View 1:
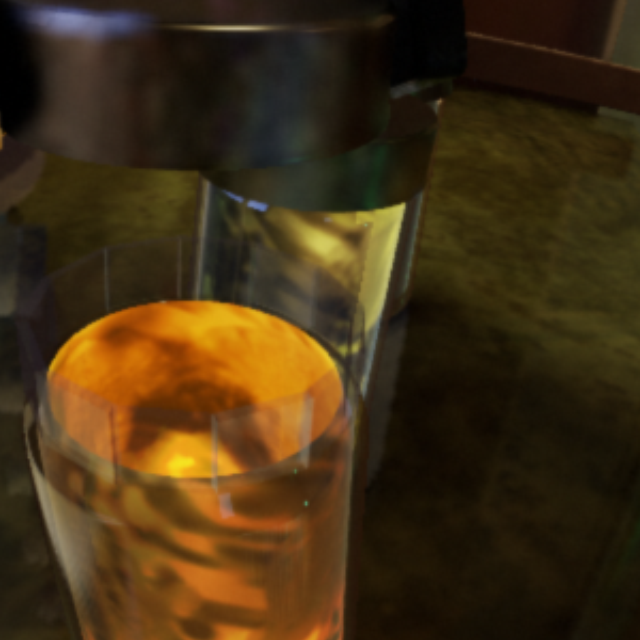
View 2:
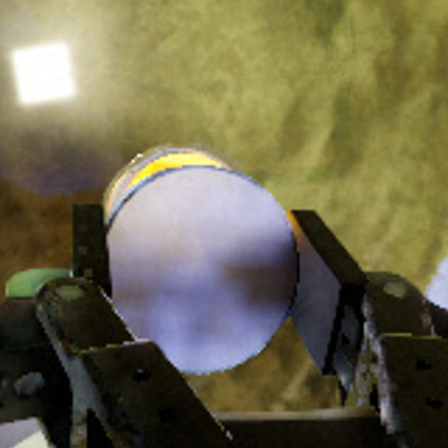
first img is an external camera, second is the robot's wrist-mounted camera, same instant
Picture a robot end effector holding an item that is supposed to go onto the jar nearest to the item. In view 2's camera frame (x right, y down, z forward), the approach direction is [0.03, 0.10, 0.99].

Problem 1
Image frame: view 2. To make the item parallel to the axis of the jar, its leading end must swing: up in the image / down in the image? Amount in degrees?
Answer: Down, 1°

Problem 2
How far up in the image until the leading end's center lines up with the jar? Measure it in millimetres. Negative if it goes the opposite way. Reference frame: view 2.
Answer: 11.4

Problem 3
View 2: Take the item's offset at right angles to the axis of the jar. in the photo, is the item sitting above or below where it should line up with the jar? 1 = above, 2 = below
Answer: 2

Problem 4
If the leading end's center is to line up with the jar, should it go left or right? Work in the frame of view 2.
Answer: Right
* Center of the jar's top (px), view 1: (193, 310)
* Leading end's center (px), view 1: (190, 97)
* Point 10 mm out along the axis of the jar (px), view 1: (195, 228)
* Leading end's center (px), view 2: (191, 265)
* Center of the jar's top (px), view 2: (189, 218)
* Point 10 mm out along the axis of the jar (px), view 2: (193, 217)
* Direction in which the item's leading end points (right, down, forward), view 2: [0.02, 0.09, 1.00]
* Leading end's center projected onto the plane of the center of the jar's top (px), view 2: (182, 262)
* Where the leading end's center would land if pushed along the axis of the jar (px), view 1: (182, 262)
